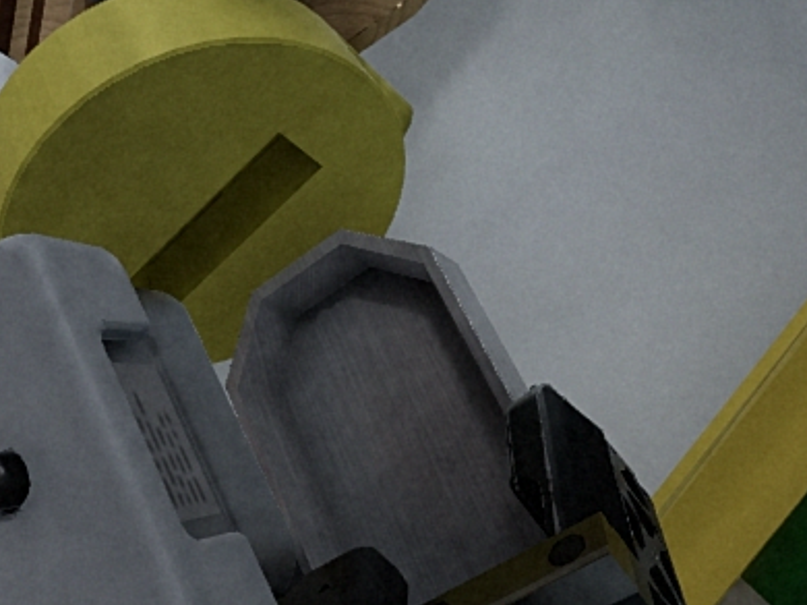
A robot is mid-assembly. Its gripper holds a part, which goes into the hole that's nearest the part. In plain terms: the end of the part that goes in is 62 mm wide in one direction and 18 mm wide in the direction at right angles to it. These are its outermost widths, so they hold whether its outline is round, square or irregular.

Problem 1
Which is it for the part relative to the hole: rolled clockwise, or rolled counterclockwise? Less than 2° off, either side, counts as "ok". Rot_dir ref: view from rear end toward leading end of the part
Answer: ok
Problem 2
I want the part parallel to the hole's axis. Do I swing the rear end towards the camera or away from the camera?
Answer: towards
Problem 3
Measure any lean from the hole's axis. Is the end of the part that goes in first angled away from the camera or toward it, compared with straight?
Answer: toward
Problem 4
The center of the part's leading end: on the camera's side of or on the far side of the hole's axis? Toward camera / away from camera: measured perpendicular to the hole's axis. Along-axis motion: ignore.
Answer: camera's side
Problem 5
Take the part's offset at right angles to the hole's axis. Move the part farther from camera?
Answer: Yes
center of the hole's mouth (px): [218, 230]
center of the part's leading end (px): [313, 269]
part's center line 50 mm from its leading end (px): [397, 445]
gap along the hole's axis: 31.1 mm
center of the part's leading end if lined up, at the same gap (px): [260, 309]
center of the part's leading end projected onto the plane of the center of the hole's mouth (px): [267, 192]
